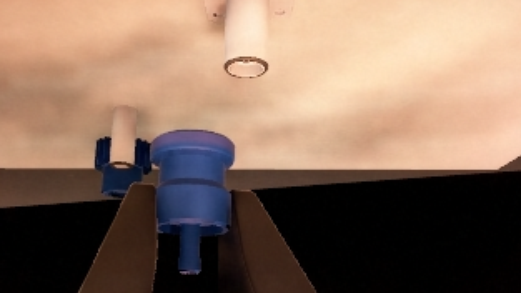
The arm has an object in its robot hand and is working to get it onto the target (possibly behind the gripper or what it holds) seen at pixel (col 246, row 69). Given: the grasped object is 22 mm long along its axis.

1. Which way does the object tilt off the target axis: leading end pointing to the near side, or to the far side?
far side

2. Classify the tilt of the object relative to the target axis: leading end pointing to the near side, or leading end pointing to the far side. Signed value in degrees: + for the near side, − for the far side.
-3

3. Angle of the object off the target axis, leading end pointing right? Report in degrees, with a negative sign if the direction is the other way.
-1

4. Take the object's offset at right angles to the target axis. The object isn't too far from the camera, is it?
No, it isn't.

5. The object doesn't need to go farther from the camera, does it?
Yes, it does.

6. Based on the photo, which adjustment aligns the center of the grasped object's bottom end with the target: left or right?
right

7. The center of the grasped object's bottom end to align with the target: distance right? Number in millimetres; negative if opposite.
9.1

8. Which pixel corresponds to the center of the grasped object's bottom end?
[193, 144]

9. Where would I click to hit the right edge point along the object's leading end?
[235, 145]

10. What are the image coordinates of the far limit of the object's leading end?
[194, 158]

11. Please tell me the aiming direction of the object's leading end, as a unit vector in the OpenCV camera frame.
[0.02, -0.96, 0.27]

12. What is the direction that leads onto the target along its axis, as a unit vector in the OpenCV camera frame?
[0.04, -0.98, 0.21]

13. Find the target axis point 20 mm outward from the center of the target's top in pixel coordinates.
[244, 172]

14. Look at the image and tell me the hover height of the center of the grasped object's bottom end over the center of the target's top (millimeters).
16.7

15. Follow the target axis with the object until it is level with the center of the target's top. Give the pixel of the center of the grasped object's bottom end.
[196, 54]

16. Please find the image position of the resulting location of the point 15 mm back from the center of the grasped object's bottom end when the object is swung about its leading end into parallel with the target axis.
[189, 231]
